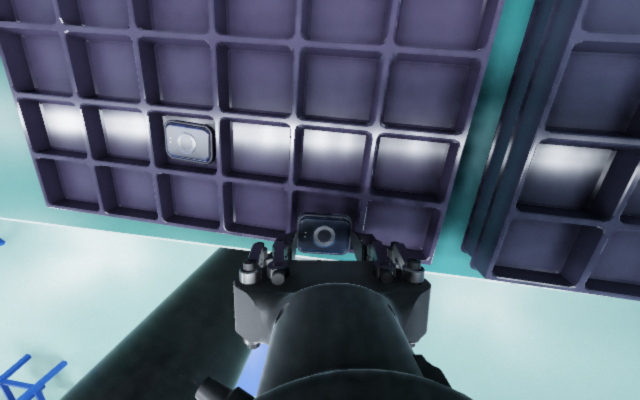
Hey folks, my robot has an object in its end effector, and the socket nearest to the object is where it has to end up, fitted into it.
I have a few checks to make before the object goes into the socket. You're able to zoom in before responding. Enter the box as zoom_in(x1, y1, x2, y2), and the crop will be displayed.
zoom_in(270, 160, 420, 310)
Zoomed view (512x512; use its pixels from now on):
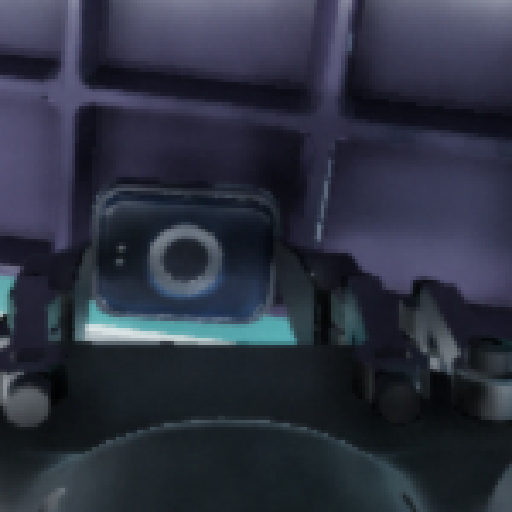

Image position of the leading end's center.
[184, 246]

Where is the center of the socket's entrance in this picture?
[185, 208]

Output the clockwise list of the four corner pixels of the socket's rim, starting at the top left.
[75, 100], [317, 131], [290, 310], [66, 277]

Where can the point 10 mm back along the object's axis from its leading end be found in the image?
[185, 259]

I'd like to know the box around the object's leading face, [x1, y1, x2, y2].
[90, 175, 278, 314]

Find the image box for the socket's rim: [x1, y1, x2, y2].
[66, 100, 317, 310]

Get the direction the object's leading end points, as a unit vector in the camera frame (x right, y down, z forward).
[-0.02, -0.22, 0.98]

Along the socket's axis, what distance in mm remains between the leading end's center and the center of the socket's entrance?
9.7 mm

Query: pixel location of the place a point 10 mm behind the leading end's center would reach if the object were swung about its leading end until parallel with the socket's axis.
[179, 262]

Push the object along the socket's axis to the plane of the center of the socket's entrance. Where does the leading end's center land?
[188, 231]

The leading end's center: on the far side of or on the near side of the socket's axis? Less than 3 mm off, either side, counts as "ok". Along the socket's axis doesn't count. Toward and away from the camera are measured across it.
Far side

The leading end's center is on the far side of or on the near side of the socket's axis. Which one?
Far side

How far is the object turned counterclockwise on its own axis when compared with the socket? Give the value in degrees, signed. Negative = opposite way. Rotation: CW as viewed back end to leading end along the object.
1

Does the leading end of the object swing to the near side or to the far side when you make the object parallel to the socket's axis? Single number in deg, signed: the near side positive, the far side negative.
9

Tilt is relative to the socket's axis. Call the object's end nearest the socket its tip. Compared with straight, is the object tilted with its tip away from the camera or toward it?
It's tilted with its tip away from the camera.

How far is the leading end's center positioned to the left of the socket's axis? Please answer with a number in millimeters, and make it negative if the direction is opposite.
-2.8

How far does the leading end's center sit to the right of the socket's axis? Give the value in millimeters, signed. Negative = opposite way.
2.8

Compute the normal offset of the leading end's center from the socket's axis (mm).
7.5
